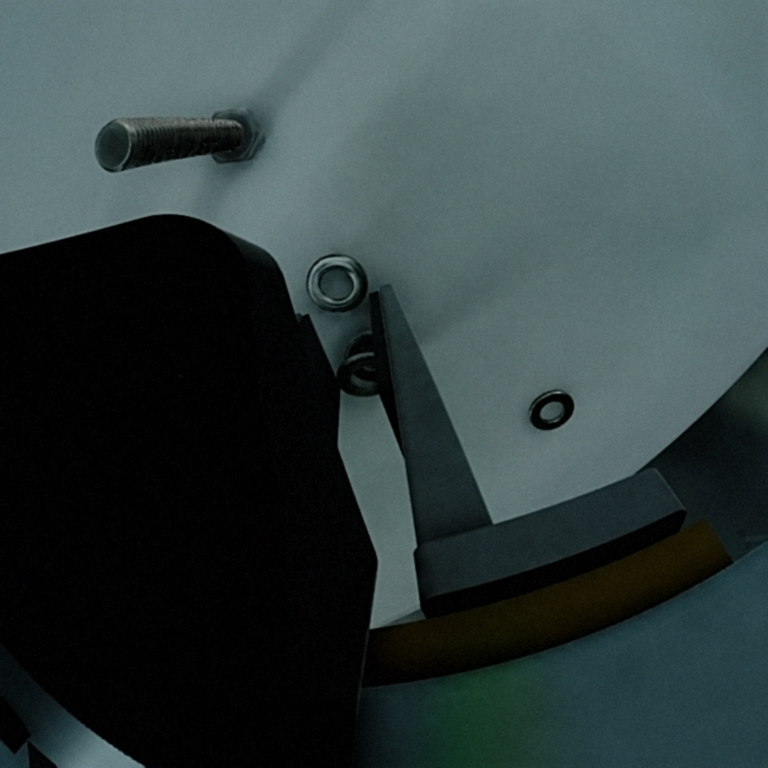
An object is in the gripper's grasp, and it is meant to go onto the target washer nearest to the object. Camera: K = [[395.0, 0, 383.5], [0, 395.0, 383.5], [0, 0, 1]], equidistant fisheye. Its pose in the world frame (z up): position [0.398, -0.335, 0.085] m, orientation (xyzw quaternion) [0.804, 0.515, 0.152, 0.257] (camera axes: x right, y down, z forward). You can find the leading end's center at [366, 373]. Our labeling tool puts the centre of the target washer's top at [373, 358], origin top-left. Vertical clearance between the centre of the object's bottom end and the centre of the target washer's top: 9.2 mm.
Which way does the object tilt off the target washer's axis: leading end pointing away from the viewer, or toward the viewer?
toward
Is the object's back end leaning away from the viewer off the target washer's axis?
yes
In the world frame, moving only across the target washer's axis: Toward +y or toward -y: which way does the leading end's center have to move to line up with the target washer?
+y
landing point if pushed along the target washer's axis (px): [368, 359]
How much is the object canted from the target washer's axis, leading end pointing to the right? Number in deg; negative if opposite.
-11
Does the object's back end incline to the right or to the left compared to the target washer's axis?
right
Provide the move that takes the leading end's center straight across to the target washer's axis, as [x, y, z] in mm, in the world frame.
[0.5, 1.6, 0.0]
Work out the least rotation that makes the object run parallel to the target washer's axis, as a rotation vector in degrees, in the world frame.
[3, -16, 0]
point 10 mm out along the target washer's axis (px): [371, 374]
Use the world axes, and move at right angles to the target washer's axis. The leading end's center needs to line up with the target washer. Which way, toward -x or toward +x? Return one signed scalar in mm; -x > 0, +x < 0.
-0.5
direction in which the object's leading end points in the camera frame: [-0.14, -0.74, 0.66]
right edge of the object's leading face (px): [396, 372]
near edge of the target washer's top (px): [375, 333]
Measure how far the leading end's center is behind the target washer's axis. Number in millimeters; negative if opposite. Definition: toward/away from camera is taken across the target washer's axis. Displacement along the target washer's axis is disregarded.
0.4
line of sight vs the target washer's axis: 31°
